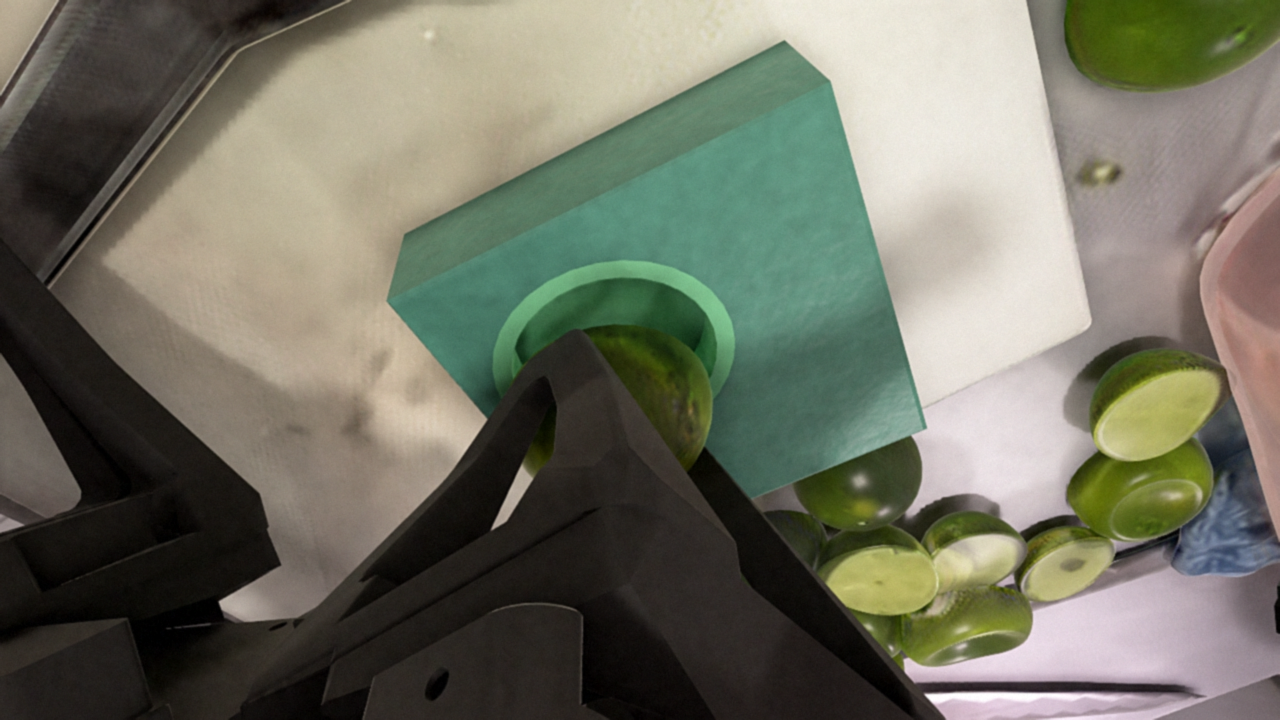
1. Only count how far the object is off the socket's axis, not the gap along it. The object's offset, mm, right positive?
-3.0 mm

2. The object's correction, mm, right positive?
3.0 mm

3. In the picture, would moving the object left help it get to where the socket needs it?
No

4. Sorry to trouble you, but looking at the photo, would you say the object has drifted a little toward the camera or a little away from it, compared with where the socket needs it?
away

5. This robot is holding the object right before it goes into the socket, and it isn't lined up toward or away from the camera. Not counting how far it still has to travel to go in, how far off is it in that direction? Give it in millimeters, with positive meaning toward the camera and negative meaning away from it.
-5.9 mm

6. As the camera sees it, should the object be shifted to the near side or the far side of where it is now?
the near side
